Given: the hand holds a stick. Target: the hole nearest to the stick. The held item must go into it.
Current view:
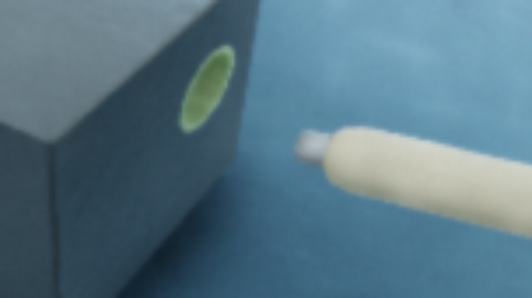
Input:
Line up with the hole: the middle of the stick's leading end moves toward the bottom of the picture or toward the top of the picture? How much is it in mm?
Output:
up, 2.4 mm

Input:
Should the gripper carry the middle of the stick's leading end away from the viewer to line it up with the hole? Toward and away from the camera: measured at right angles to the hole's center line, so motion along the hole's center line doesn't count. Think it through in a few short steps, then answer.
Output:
Leading end at (298, 145), hole at (208, 88)
Gap along the axis ≈ 20.5 mm
Pushed straight in, it lands at (197, 98)
Its miss has a component of 5.4 px toward the viewer
Scale that way ≈ 1.86 px/mm
Offset = 5.4 / 1.86 = 2.9 mm
Answer: yes

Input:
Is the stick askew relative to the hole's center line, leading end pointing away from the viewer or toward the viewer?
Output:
away

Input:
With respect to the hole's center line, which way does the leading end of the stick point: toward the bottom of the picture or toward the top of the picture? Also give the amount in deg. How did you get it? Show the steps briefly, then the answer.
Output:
Leading end at (298, 145)
30 mm back along its center line: (449, 181)
If it were straight, that would be at (443, 212)
The difference has a component of 30.5 px toward the top of the picture
At about 5.33 px/mm, that's 30.5 / 5.33 = 5.7 mm
Its rear end leans asin(5.7 / 30) = 11° that way, so its leading end points toward the bottom of the picture
Answer: down, 11 degrees
